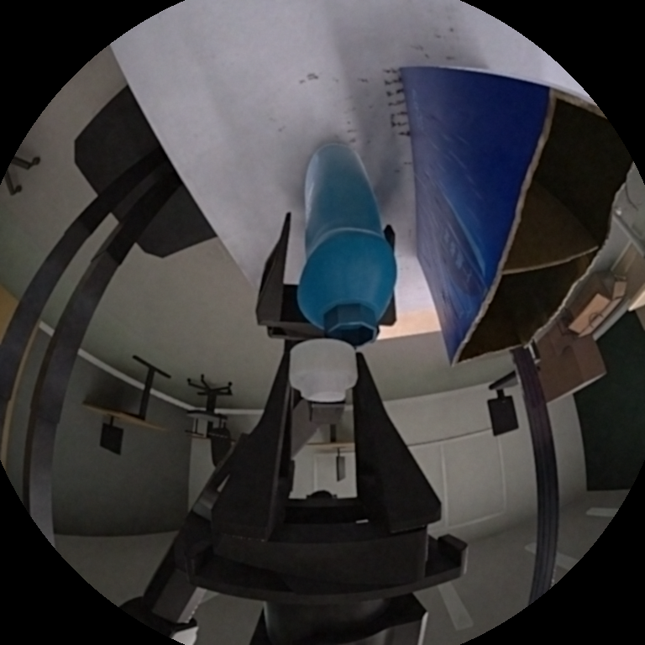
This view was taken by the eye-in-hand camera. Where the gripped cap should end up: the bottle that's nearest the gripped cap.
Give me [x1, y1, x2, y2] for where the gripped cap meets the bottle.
[230, 310, 400, 480]
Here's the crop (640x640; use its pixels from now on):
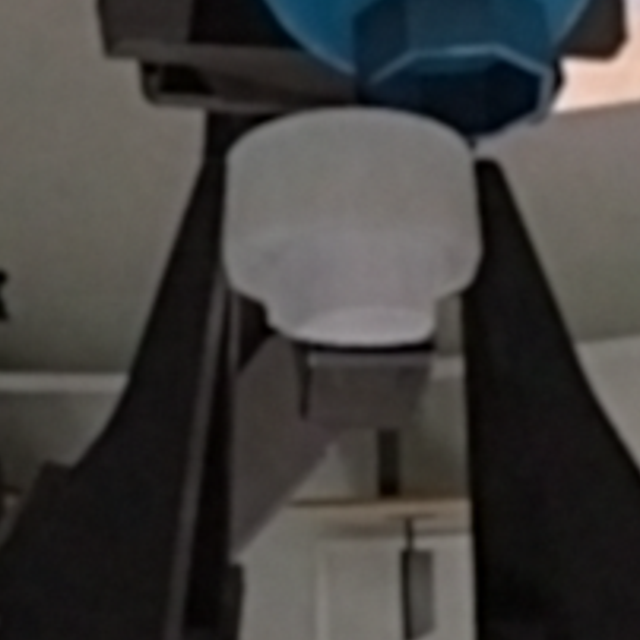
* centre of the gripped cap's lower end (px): [350, 170]
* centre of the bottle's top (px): [455, 100]
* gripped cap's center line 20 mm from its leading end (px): [352, 318]
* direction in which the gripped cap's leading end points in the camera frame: [-0.01, -0.83, 0.56]
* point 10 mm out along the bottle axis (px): [461, 171]
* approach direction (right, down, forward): [-0.02, -0.84, 0.54]
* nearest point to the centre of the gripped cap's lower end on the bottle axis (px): [458, 144]
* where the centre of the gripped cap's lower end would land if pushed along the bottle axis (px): [349, 127]
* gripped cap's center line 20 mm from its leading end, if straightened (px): [353, 319]

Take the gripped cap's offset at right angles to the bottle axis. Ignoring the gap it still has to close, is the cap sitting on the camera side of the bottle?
No

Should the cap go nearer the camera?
Yes

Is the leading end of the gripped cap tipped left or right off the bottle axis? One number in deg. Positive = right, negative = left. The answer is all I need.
0.1

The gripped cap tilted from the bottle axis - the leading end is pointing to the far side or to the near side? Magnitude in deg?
far side, 1.5°
